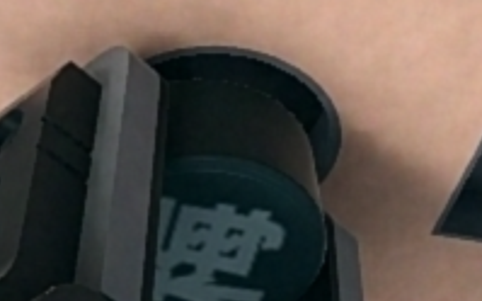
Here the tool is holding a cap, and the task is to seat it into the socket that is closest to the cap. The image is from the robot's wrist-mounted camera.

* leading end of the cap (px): (195, 170)
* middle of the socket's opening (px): (214, 141)
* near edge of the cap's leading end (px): (196, 77)
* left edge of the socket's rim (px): (96, 138)
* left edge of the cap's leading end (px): (77, 173)
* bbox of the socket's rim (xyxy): [96, 53, 331, 217]
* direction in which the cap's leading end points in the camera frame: [-0.05, -0.61, 0.79]
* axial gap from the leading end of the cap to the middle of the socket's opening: 5.4 mm
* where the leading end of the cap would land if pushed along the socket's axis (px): (196, 139)
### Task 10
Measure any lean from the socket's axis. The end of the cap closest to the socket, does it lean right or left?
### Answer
It leans left.
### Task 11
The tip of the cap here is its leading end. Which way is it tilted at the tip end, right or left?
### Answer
left
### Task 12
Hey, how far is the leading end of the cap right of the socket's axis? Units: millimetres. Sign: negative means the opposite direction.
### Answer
-2.3
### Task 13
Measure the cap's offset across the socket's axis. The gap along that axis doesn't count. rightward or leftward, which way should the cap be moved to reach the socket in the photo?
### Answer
rightward
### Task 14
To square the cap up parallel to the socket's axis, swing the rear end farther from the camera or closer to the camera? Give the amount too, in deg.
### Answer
farther, 5°
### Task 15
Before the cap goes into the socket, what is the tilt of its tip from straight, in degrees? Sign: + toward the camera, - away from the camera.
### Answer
-5°
